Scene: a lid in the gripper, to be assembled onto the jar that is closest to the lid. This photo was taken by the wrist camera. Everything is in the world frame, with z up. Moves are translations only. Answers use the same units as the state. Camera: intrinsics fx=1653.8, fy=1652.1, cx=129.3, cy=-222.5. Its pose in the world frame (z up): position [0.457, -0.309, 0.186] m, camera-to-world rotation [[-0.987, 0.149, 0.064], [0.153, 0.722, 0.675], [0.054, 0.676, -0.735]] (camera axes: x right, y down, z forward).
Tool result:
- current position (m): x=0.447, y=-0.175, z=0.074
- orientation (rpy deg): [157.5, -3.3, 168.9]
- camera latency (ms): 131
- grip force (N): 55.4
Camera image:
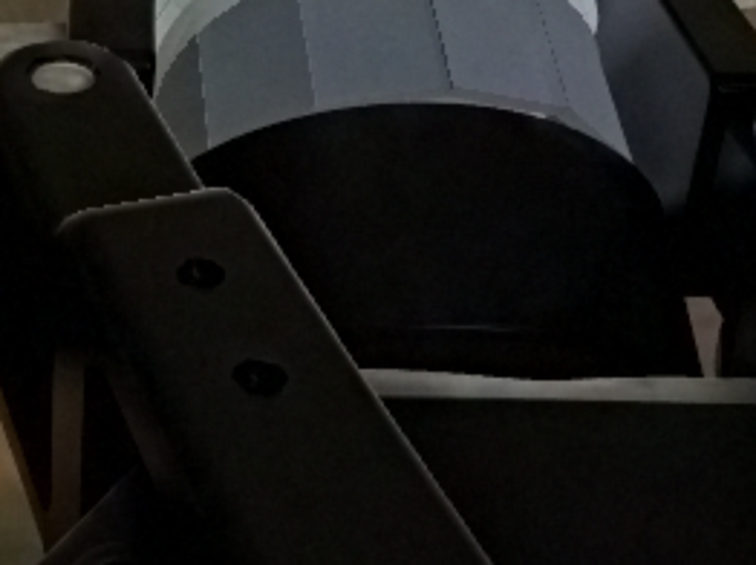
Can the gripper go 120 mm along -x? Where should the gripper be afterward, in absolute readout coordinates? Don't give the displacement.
x=0.327, y=-0.175, z=0.074
